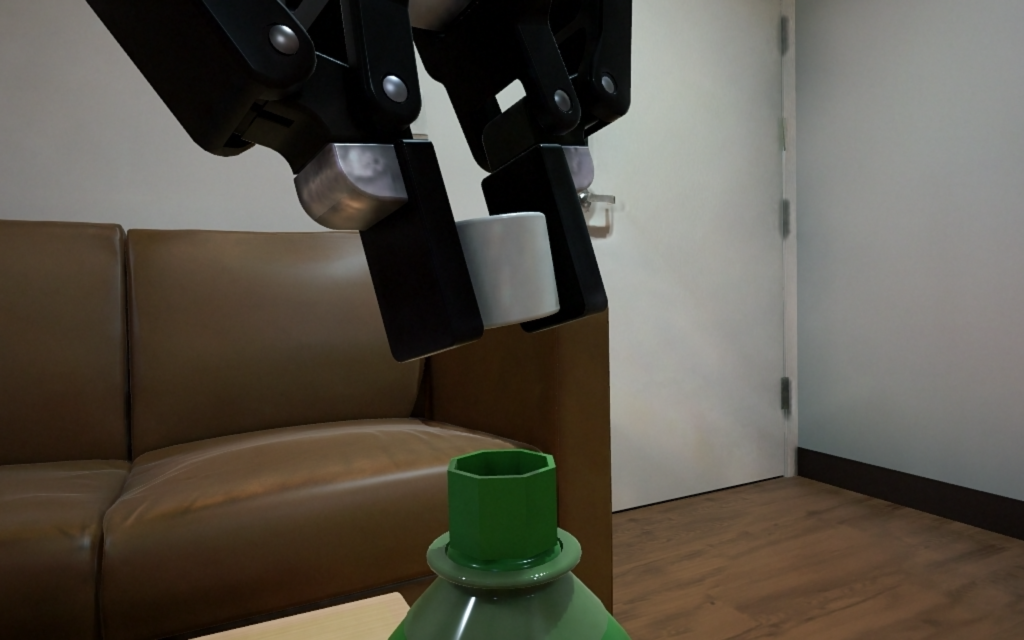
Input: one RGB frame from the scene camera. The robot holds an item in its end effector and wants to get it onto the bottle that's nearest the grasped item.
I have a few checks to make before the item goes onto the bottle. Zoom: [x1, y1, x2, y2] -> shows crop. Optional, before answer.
[270, 160, 660, 550]
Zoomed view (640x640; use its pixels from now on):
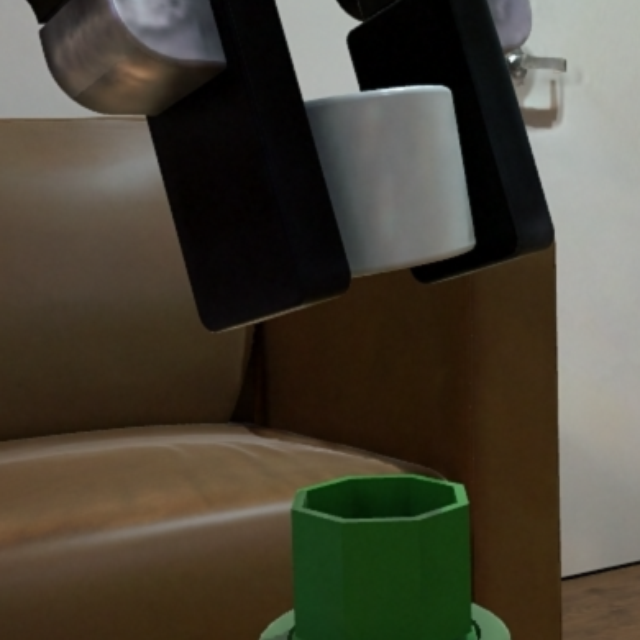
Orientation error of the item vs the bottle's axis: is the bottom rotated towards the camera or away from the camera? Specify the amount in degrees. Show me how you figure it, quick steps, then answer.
If it were straight, the item would be seen about 87° from end-on
It's seen about 86° from end-on
Its back end leans 87 - 86 = 1° towards the camera, so its bottom points away from the camera
Answer: Away, 1 deg
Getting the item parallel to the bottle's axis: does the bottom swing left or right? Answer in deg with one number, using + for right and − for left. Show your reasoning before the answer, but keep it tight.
Bottom at (359, 267)
20 mm back along its center line: (333, 111)
If it were straight, that would be at (355, 109)
The difference has a component of 21.9 px left
At about 7.95 px/mm, that's 21.9 / 7.95 = 2.8 mm
Its back end leans asin(2.8 / 20) = 8° that way, so its bottom points right
Answer: -8
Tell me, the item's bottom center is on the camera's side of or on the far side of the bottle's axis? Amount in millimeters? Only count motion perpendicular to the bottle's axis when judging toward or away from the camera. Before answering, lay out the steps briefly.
Bottom at (359, 267), bottle at (380, 496)
Gap along the axis ≈ 30.9 mm
Pushed straight on, it lands at (366, 508)
Its miss has a component of 11.1 px towards the camera
Scale that way ≈ 2.07 px/mm
Offset = 11.1 / 2.07 = 5.4 mm
Answer: Camera's side, 5.4 mm
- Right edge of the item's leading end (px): (476, 248)
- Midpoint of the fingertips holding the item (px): (389, 287)
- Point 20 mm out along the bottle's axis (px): (376, 347)
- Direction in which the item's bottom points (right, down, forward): [0.16, 0.98, 0.07]
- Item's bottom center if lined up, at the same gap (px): (373, 265)
